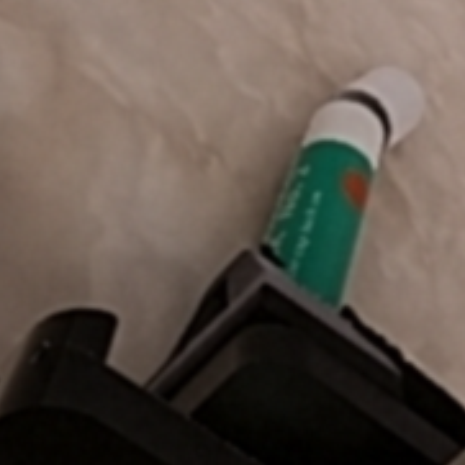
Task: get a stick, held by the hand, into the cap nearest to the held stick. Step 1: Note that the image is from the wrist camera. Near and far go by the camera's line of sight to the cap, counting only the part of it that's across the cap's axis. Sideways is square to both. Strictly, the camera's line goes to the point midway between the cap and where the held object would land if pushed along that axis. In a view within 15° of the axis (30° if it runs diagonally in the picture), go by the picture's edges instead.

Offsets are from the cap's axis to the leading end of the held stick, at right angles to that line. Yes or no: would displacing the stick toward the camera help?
No
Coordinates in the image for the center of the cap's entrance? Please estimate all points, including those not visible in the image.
x=357, y=124
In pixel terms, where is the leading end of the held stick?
x=347, y=129
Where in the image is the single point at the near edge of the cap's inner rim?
x=382, y=106
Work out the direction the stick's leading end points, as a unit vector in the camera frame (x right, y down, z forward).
[0.24, -0.59, 0.77]
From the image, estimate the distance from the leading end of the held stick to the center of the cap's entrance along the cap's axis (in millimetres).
7
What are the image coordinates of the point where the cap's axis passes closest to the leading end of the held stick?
x=343, y=134
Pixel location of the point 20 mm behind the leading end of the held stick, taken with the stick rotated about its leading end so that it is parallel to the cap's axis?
x=308, y=157
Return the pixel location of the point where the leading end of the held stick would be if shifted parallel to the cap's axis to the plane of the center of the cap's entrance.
x=361, y=119
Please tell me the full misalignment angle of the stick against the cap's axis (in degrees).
23
